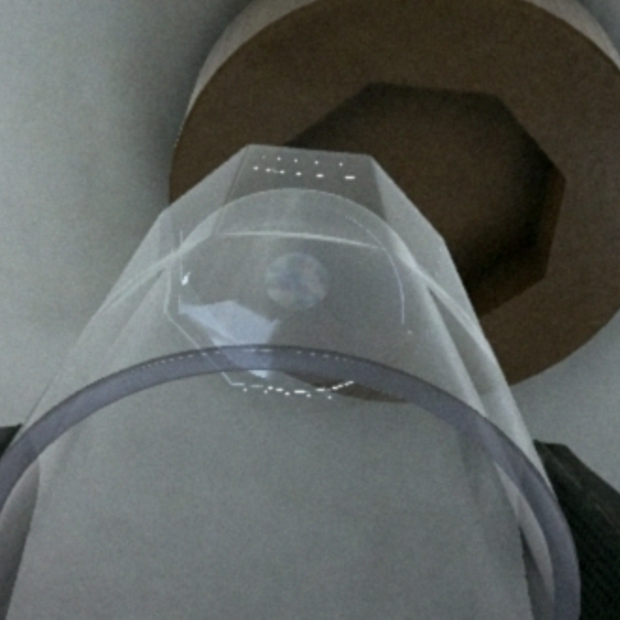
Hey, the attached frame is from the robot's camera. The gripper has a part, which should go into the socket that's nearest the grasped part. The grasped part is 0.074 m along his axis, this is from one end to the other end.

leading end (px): (297, 277)
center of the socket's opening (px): (413, 216)
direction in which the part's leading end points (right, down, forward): [0.02, -0.39, 0.92]

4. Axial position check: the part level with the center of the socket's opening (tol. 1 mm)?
no

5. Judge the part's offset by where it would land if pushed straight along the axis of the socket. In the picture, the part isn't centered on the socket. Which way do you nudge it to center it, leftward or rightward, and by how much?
Rightward, 19 mm

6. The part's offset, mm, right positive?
-19 mm

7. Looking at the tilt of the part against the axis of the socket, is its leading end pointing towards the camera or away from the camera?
away

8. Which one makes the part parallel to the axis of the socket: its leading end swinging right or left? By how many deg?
right, 1.0°

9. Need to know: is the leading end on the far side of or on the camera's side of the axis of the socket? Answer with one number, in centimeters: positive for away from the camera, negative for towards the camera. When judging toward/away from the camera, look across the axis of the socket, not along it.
+0.5

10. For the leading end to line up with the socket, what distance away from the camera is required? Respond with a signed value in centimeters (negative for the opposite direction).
-0.5
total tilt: 6.6°
